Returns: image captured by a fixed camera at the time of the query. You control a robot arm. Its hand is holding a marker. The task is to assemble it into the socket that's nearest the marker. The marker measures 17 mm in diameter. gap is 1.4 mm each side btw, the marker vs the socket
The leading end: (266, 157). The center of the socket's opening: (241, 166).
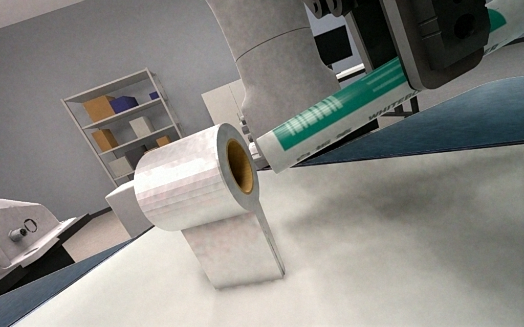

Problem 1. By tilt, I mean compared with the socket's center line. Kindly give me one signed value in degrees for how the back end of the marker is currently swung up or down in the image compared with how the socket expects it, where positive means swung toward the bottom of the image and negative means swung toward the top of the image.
-12°

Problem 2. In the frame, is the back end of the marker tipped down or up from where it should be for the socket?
up

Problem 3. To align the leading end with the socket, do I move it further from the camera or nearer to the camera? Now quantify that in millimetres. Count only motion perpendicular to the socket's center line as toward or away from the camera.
nearer, 12.1 mm

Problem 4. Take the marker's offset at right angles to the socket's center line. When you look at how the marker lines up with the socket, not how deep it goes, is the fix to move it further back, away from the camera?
No

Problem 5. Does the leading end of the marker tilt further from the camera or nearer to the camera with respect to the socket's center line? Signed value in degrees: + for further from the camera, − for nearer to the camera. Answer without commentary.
-11
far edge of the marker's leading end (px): (267, 157)
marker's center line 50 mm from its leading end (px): (375, 94)
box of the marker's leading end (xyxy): [255, 139, 276, 175]
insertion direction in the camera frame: [-0.92, 0.29, 0.27]
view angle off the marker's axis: 87°
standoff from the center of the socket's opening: 7.1 mm
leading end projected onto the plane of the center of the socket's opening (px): (250, 162)
